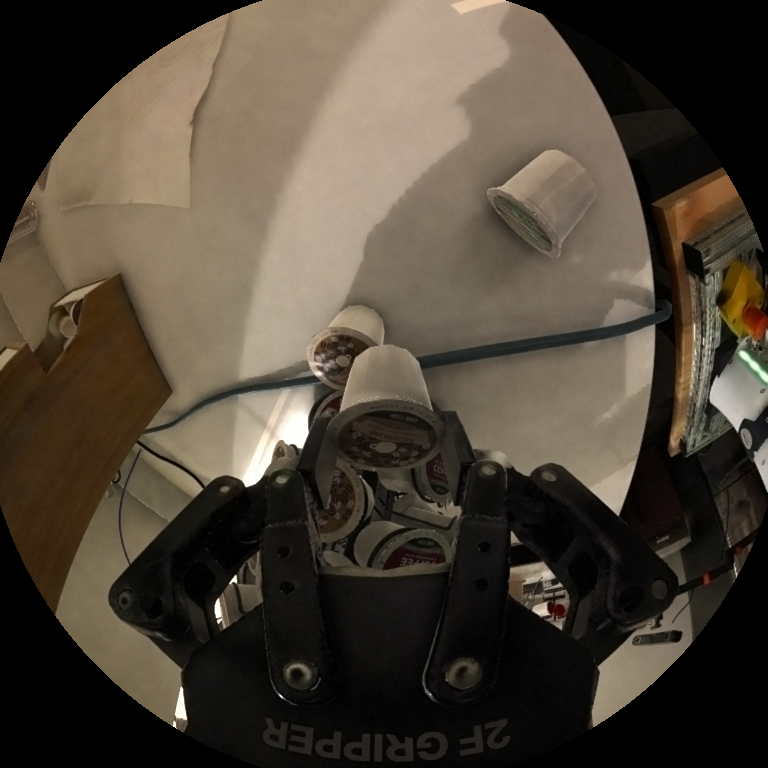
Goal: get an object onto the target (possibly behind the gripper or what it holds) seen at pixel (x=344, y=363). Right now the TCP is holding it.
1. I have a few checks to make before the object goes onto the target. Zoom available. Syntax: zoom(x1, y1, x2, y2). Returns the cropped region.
zoom(240, 200, 580, 540)
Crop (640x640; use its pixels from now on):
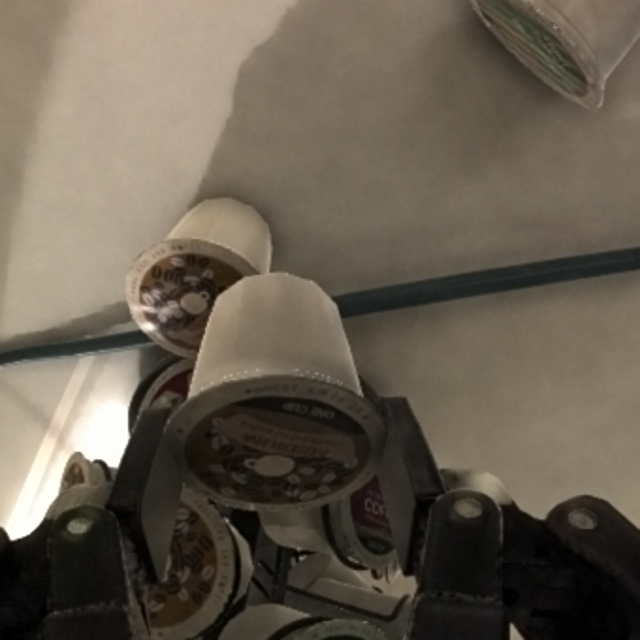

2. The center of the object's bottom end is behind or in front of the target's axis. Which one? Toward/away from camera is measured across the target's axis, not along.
in front

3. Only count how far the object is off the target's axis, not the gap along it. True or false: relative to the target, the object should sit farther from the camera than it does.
True
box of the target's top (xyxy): [125, 241, 272, 363]
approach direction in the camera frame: [0.14, -0.65, 0.74]
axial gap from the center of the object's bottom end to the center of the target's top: 17.4 mm
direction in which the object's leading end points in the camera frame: [-0.01, -0.67, 0.74]
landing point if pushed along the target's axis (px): (281, 289)
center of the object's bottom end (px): (274, 325)
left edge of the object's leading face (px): (210, 310)
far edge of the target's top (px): (183, 359)
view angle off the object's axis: 40°

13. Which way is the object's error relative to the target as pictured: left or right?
Right
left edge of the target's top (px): (124, 284)
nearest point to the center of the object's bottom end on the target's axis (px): (182, 342)

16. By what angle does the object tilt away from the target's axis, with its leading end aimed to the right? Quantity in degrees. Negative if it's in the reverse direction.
-8

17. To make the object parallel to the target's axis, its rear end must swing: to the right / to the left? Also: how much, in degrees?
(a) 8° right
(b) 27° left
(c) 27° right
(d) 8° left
d
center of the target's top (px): (196, 307)
